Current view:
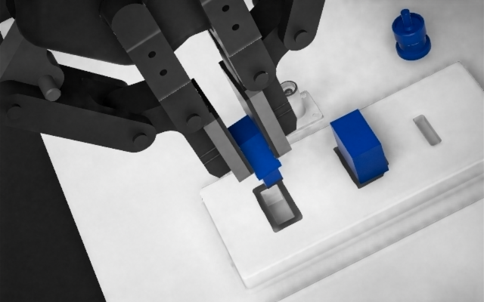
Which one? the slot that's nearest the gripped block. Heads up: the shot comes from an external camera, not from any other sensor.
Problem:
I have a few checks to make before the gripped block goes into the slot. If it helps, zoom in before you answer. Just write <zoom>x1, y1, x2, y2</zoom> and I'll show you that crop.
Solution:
<zoom>140, 90, 340, 290</zoom>
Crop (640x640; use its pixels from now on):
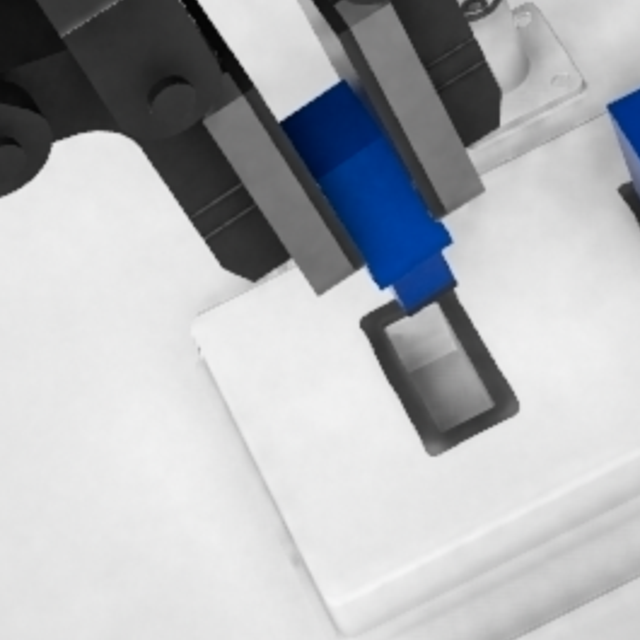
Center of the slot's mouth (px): [437, 364]
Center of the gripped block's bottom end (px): [395, 248]
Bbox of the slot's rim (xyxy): [380, 296, 497, 434]
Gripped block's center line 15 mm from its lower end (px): [358, 181]
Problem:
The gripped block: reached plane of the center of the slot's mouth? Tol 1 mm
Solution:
No
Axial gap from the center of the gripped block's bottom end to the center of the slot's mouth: 23.2 mm
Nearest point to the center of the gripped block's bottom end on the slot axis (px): [387, 246]
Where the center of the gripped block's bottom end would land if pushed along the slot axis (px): [445, 367]
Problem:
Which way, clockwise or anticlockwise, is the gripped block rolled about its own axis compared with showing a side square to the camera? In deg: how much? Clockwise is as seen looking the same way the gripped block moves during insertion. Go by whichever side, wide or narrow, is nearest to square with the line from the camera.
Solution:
7° anticlockwise
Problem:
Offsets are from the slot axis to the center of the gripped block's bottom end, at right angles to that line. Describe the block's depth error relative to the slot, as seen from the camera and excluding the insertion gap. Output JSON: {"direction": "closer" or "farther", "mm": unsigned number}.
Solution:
{"direction": "closer", "mm": 0.9}
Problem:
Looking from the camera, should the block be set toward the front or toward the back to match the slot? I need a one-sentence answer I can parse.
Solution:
It should be set toward the back.
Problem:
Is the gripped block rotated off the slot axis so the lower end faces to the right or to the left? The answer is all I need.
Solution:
Right
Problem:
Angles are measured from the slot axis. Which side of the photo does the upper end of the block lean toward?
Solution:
The left.
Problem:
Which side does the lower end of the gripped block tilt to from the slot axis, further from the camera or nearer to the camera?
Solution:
Further
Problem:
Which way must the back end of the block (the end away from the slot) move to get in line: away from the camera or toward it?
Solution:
Away from the camera
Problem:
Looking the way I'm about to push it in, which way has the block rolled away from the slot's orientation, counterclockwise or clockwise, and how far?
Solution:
Counterclockwise, 7°.
